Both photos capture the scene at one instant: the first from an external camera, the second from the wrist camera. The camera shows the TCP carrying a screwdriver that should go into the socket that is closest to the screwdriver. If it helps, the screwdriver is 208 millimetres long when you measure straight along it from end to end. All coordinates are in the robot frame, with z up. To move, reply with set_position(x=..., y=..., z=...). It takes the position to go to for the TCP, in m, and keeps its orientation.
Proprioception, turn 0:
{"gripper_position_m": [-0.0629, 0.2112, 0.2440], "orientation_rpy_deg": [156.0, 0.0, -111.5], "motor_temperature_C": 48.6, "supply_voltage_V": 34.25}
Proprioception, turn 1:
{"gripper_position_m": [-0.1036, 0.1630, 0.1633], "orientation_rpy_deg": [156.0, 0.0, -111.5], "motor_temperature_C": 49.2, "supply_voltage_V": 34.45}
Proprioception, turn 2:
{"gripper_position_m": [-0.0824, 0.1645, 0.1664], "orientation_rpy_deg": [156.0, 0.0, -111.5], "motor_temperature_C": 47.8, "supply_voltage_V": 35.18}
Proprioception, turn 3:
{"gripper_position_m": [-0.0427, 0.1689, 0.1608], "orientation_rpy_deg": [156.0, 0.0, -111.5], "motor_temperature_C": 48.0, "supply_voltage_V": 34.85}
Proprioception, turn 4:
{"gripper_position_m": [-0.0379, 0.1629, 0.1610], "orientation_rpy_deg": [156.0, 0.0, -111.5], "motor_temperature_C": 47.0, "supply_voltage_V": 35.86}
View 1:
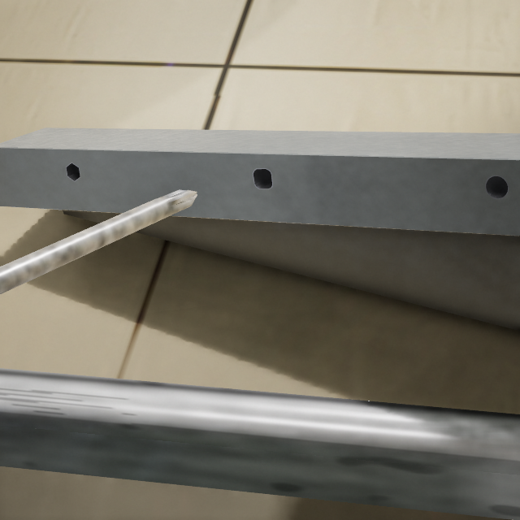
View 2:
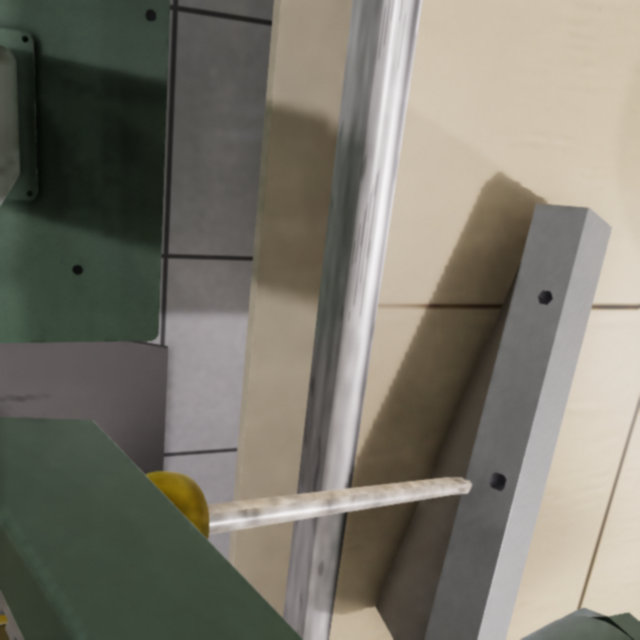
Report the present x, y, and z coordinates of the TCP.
[-0.0379, 0.1629, 0.1610]
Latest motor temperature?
47.0 C
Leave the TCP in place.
set_position(x=-0.0379, y=0.1629, z=0.1610)
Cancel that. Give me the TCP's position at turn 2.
[-0.0824, 0.1645, 0.1664]
